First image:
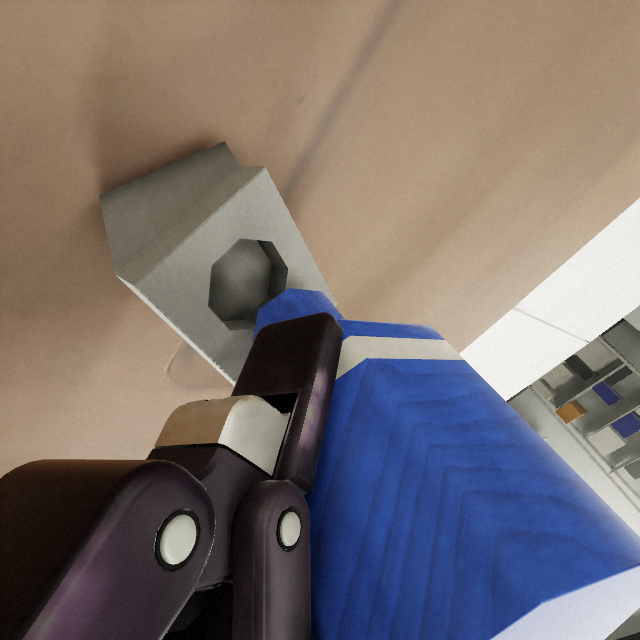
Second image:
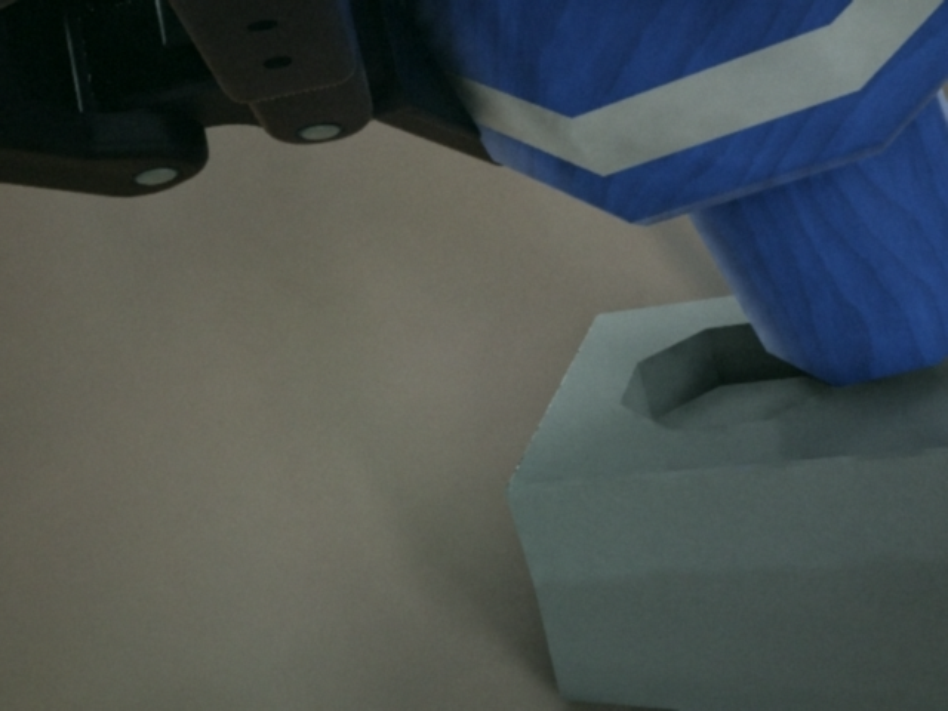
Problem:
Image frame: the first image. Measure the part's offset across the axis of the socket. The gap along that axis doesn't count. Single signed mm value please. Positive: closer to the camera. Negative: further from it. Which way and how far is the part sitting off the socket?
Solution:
-21.6

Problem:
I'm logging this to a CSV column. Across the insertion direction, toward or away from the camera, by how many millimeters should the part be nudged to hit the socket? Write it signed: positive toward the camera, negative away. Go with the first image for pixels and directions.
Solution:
21.6

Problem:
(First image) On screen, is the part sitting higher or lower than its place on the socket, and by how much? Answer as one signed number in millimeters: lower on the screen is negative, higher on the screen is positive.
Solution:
-7.9 mm

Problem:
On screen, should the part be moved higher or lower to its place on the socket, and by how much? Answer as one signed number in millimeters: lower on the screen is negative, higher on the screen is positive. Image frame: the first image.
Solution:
+7.9 mm

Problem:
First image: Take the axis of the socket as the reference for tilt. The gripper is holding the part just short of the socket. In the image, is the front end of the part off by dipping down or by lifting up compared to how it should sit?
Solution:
up

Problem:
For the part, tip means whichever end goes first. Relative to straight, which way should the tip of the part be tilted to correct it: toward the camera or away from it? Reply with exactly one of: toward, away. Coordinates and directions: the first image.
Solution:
toward
